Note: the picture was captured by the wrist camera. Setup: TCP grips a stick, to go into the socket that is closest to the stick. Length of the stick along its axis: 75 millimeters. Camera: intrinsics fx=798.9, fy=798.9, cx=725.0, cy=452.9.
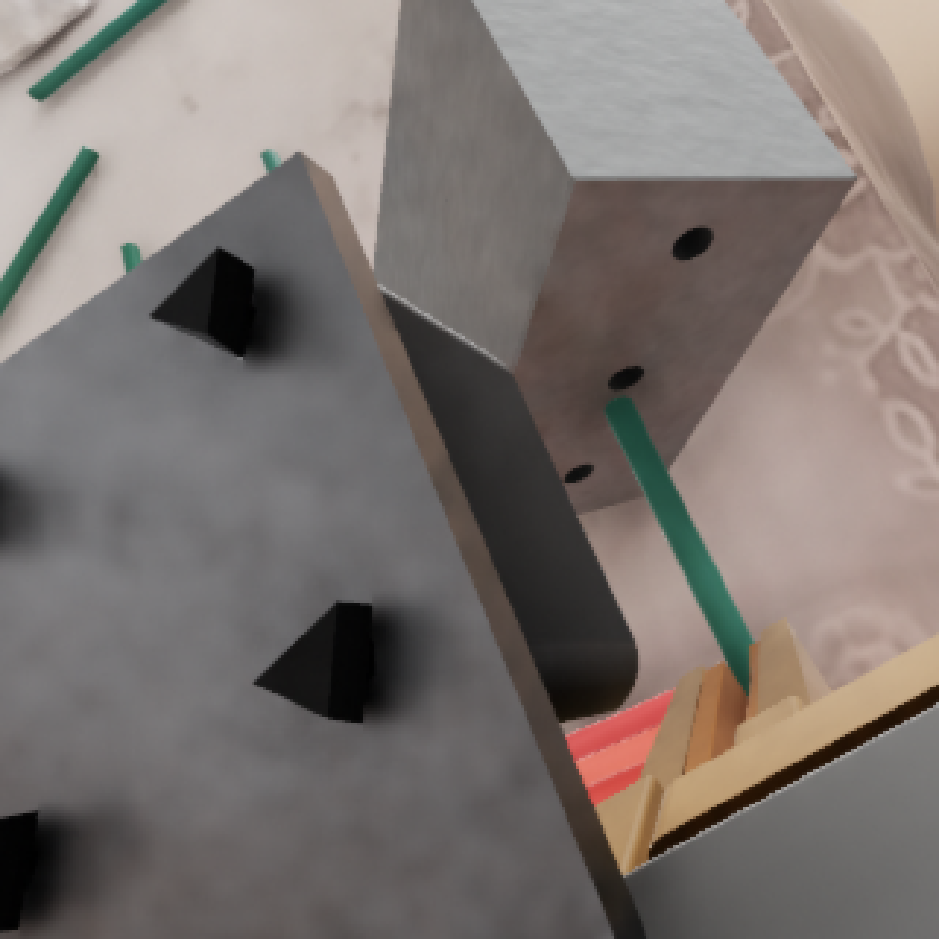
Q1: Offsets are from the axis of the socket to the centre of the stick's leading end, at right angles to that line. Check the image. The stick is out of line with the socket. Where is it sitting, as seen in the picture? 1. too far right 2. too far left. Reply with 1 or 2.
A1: 2
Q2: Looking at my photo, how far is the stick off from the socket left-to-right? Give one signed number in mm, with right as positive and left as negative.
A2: -3 mm
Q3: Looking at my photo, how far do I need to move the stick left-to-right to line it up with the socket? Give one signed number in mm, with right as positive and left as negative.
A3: +3 mm
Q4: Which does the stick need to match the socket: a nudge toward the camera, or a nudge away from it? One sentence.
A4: It needs a nudge toward the camera.
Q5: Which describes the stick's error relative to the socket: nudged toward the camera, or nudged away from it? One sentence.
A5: It's nudged away from the camera.
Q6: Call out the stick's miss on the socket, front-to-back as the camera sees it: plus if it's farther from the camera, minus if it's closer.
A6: +2 mm
